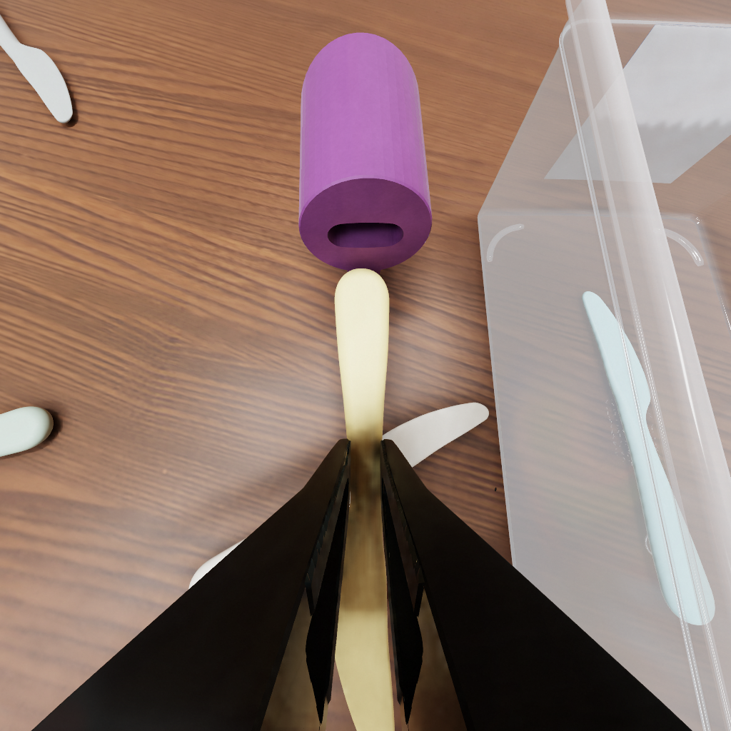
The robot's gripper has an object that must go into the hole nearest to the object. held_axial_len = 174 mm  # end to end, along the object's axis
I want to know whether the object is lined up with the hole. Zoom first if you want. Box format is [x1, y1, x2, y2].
[240, 120, 590, 470]
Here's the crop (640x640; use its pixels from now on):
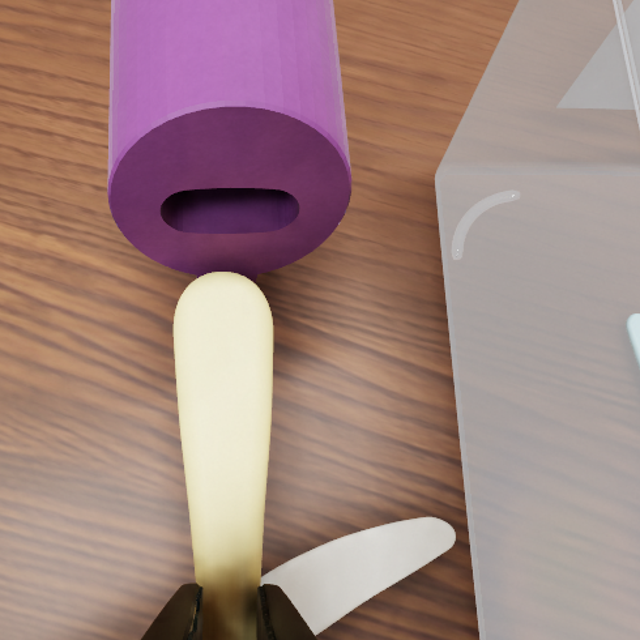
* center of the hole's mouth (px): (230, 212)
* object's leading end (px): (221, 273)
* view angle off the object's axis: 63 deg
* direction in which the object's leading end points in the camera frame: [-0.03, -0.99, 0.12]
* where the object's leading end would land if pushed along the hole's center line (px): (221, 265)
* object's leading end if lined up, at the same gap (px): (230, 222)

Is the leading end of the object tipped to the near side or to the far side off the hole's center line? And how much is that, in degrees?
near side, 5 deg

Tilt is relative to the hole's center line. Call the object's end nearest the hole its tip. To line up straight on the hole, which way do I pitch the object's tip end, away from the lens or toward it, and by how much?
Away from the lens, 5°

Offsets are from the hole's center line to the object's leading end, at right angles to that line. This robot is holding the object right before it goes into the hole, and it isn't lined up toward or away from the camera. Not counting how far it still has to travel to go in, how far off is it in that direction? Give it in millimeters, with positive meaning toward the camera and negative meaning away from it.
-17.3 mm

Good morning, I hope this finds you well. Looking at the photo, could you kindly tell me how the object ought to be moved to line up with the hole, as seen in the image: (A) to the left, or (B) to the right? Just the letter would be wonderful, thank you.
B

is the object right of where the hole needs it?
no

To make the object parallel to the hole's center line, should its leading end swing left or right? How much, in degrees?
left, 1 deg

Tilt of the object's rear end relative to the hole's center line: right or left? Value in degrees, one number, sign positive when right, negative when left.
-1
